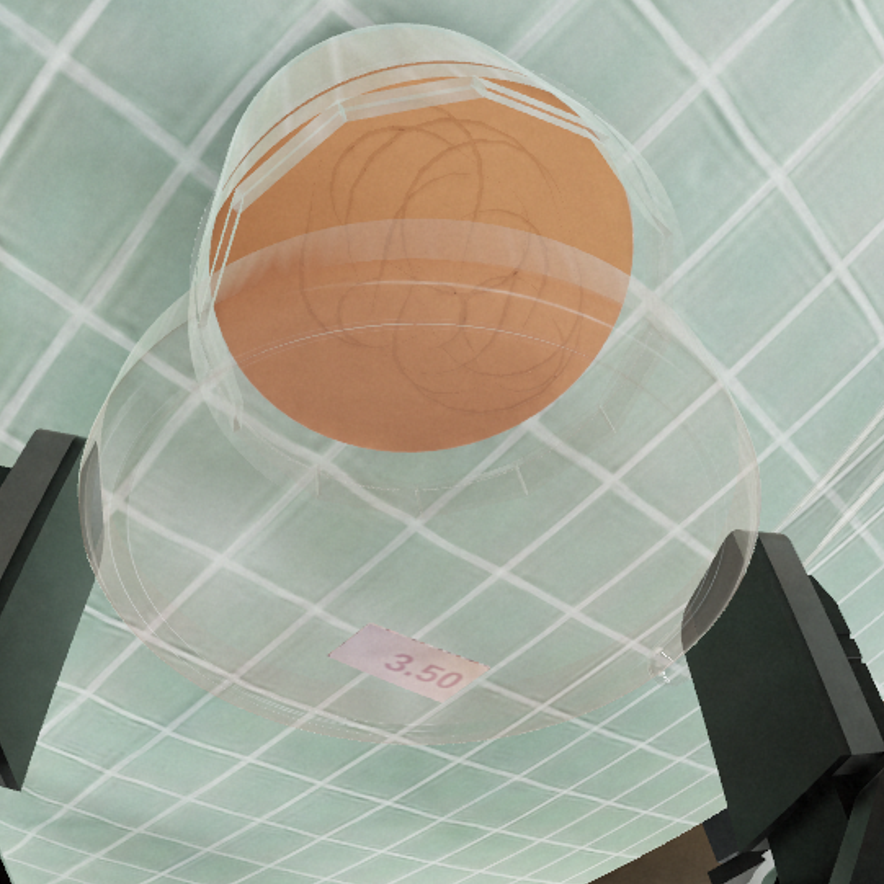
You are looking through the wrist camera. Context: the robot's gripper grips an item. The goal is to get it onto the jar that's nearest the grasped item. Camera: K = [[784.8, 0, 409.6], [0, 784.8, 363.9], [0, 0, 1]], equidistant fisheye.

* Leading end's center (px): (419,521)
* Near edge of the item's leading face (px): (322,229)
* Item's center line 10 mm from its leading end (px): (419,582)
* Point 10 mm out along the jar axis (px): (462,369)
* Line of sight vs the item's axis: 46°
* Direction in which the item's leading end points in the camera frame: [0.01, -0.57, 0.82]
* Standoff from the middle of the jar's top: 29 mm
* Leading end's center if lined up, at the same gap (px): (493,454)
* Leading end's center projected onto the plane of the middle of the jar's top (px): (391,393)

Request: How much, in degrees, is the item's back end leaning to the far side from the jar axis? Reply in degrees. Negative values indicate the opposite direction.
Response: 0

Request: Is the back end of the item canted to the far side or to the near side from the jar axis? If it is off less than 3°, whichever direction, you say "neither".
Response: neither

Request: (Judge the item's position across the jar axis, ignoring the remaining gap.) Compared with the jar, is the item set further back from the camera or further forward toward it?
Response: Further back

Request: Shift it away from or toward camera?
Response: Toward

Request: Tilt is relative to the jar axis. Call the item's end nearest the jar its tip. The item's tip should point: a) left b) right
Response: a

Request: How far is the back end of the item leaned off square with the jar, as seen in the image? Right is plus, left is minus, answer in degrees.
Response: -9°
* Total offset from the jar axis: 13 mm
